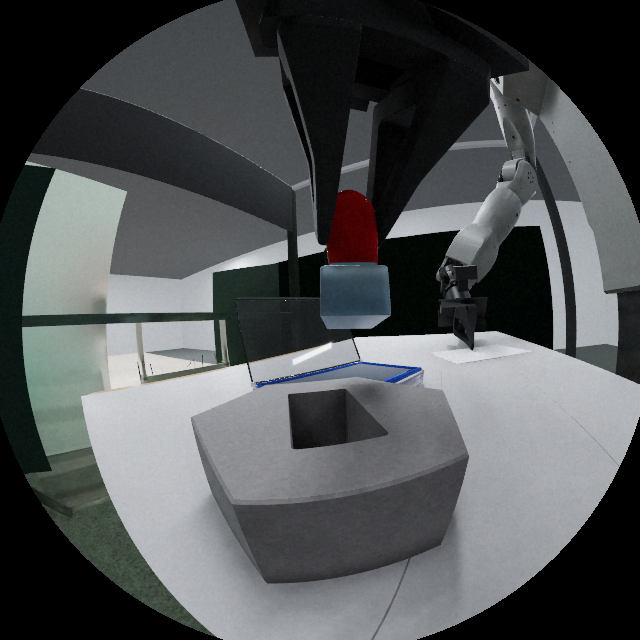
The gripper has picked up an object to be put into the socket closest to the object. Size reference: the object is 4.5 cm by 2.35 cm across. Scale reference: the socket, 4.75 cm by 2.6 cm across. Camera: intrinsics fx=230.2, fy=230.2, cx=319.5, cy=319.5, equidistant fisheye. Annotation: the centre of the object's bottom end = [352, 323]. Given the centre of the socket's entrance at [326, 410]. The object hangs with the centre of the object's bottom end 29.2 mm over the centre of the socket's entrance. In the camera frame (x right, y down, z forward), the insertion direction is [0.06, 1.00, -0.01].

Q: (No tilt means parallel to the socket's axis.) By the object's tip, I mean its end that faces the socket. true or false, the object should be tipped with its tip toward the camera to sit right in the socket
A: false
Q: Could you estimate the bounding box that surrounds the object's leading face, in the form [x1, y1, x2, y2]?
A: [320, 315, 391, 329]
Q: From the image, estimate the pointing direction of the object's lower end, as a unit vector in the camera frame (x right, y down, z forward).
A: [0.00, 0.99, -0.13]
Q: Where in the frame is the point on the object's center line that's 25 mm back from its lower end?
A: [350, 267]
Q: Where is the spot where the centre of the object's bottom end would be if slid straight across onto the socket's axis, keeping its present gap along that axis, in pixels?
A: [321, 326]
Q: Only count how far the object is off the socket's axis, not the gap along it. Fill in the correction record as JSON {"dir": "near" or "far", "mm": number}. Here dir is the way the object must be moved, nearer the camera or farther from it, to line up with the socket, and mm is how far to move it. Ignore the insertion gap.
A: {"dir": "near", "mm": 21}
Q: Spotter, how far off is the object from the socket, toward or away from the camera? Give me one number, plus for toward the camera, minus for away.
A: -21 mm
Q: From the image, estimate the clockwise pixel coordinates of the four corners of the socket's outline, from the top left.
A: [287, 393], [345, 388], [390, 434], [291, 449]
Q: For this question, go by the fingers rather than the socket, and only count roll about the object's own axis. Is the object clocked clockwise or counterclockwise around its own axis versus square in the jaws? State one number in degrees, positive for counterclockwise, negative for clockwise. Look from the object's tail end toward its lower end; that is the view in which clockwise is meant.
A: -13.2
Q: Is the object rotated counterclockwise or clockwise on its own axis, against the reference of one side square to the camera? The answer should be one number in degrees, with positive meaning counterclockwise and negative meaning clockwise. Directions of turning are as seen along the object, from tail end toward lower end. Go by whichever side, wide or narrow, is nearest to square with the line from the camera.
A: 3.6
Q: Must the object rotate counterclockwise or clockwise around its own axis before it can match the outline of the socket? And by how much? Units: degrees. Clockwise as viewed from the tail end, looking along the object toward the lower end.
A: Counterclockwise, 12.8 degrees
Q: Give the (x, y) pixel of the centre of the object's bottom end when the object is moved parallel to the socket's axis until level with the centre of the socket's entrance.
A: [355, 390]
